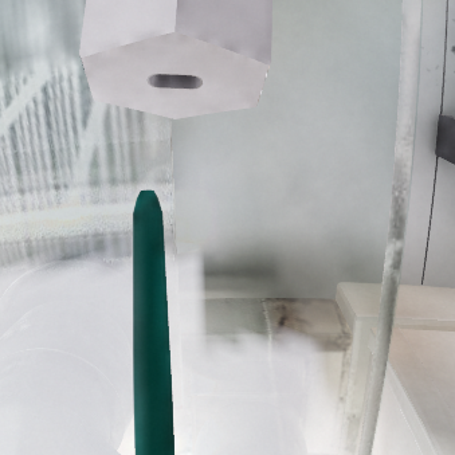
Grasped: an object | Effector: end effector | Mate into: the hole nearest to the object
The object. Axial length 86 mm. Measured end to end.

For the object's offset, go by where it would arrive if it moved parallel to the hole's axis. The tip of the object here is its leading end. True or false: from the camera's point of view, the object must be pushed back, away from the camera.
True
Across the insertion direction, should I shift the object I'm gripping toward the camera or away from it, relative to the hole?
I should shift it away from the camera.
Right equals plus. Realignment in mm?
3 mm
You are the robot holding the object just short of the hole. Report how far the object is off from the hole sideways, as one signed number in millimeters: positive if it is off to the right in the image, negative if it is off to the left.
-3 mm
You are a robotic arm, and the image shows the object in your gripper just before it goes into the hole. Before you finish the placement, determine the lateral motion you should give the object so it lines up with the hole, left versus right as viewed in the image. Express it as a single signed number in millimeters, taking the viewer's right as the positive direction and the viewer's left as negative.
+3 mm
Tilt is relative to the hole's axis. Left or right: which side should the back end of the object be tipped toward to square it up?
Left
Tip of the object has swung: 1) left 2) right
1
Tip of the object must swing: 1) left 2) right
2
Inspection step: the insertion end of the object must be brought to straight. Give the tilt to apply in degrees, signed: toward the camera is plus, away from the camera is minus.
-6°
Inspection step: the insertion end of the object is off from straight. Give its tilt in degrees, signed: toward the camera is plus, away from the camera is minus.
6°
